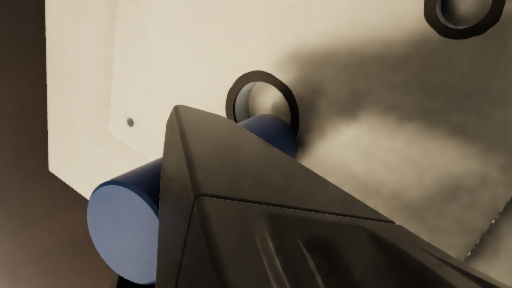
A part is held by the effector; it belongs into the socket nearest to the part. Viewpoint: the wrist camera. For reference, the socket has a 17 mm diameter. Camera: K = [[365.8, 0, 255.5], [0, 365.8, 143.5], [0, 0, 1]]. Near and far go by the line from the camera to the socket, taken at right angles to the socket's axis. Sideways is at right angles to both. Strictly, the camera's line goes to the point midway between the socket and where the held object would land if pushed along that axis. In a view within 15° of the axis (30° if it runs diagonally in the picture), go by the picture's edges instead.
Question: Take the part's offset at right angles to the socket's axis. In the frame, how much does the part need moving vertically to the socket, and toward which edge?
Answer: 8 mm, toward the top edge
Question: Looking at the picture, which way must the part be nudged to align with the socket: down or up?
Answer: Up
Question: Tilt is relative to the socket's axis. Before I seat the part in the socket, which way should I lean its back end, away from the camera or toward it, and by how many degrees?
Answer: Away from the camera, by 5 degrees.
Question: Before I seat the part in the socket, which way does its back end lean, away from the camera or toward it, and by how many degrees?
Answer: Toward the camera, by 5 degrees.
